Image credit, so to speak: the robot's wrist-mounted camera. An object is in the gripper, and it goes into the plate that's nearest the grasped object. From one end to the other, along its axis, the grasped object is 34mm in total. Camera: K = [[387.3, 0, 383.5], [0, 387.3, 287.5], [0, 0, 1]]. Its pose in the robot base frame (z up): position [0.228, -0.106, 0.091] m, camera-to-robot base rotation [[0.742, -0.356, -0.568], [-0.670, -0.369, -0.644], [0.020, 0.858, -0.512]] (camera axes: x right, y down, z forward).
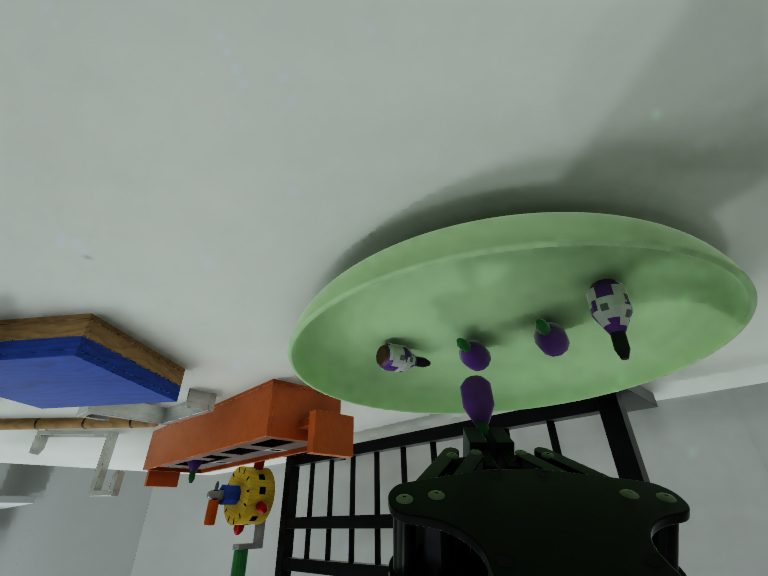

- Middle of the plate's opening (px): (495, 366)
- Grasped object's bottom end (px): (474, 380)
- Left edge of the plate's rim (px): (311, 385)
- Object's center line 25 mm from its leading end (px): (482, 429)
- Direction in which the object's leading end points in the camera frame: [-0.01, -0.77, 0.64]
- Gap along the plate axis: 2 mm
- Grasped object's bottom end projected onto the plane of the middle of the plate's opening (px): (474, 376)
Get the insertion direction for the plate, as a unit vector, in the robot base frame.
[0.00, 0.00, -1.00]
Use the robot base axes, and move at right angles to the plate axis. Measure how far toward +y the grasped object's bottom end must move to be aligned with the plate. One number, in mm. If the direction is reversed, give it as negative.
6
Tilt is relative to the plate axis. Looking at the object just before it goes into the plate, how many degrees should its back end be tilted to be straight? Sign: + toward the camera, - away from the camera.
-9°
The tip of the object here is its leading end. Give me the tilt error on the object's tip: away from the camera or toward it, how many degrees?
Away from the camera, 9°
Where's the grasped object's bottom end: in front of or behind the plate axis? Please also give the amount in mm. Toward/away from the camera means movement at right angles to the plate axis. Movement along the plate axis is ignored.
Behind, 12 mm
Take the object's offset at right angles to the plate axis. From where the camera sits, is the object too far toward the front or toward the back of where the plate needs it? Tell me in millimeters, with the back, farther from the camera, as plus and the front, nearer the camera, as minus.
+12 mm
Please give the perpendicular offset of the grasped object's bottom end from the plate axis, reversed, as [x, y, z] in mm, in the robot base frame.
[15.6, 6.1, 0.0]
